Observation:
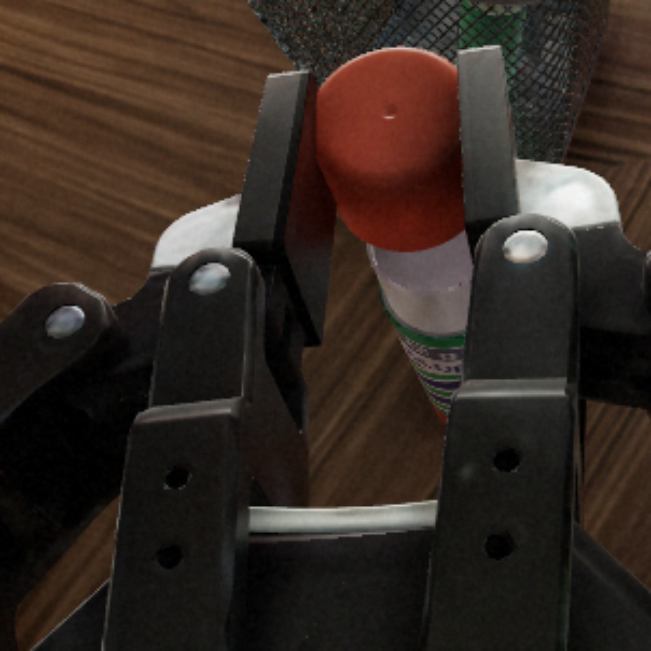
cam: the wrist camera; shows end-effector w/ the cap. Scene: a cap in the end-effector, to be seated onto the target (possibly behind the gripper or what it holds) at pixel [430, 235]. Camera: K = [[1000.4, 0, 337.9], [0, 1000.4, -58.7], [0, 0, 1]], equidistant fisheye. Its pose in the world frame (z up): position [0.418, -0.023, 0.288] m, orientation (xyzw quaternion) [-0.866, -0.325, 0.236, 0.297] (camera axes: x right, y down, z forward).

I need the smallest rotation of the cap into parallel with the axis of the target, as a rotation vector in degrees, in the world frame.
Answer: [1, 0, 0]

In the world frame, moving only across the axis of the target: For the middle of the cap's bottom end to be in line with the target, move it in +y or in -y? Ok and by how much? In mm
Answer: -y, 1.3 mm

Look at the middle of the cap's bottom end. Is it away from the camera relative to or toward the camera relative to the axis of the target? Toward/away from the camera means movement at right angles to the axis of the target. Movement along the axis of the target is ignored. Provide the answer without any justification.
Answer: Away

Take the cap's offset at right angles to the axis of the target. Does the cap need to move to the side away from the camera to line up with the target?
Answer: No

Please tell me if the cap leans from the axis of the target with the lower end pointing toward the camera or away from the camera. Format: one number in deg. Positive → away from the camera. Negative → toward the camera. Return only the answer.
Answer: -0.6

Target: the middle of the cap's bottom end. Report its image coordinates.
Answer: [411, 182]

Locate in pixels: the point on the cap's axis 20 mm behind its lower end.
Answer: [391, 117]

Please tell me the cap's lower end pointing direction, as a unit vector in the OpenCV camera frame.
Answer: [0.21, 0.68, 0.70]

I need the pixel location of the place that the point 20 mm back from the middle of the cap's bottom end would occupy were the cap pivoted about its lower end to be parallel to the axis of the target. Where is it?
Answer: [390, 118]

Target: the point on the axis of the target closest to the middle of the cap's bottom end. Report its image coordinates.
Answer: [417, 195]

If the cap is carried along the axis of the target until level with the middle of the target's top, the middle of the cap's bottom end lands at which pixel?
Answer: [425, 222]
